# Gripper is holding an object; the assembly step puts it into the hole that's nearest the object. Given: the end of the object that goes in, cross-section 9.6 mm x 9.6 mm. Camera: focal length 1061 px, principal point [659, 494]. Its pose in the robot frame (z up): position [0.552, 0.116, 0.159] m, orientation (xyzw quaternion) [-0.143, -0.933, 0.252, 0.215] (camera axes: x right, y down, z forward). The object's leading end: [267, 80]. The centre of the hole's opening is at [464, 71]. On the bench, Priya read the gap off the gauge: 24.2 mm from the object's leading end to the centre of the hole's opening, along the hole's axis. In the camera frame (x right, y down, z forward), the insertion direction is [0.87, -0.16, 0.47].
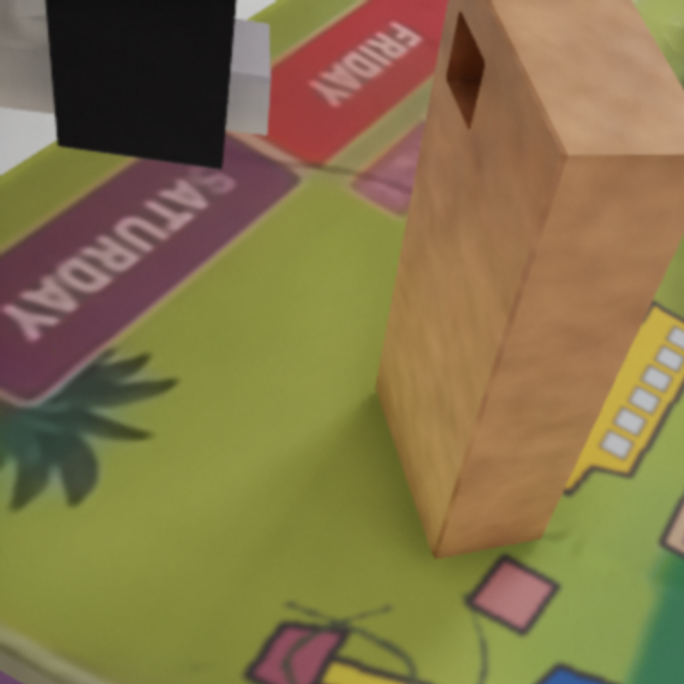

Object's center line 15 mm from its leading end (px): [118, 58]
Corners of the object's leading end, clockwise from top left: [269, 20], [270, 80], [266, 138], [265, 80]
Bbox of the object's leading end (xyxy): [265, 20, 270, 138]
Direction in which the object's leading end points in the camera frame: [0.92, 0.00, 0.39]
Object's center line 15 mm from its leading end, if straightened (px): [119, 76]
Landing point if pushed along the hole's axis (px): [472, 85]

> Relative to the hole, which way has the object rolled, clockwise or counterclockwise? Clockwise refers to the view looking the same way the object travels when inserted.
Clockwise

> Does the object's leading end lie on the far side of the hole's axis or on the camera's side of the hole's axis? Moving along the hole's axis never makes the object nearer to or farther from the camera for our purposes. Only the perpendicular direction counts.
Camera's side

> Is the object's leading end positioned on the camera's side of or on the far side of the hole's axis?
Camera's side

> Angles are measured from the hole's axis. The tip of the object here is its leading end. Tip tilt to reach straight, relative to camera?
8° away from the camera.

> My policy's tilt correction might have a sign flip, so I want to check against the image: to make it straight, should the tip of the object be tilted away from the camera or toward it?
The tip should be tilted away from the camera.

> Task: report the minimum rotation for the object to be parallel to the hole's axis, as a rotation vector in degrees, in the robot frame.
[0, 0, 11]

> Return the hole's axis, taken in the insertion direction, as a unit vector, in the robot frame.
[-1.00, 0.00, 0.00]

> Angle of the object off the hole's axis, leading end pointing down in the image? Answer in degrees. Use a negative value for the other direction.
7

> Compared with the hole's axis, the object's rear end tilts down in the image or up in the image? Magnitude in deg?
7° up

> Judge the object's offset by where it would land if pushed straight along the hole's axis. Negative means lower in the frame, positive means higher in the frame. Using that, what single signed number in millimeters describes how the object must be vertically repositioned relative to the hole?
+1.7 mm

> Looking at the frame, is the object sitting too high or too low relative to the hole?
Too low

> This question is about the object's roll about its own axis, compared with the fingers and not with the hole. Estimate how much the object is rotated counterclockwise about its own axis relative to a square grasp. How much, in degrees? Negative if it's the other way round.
-7
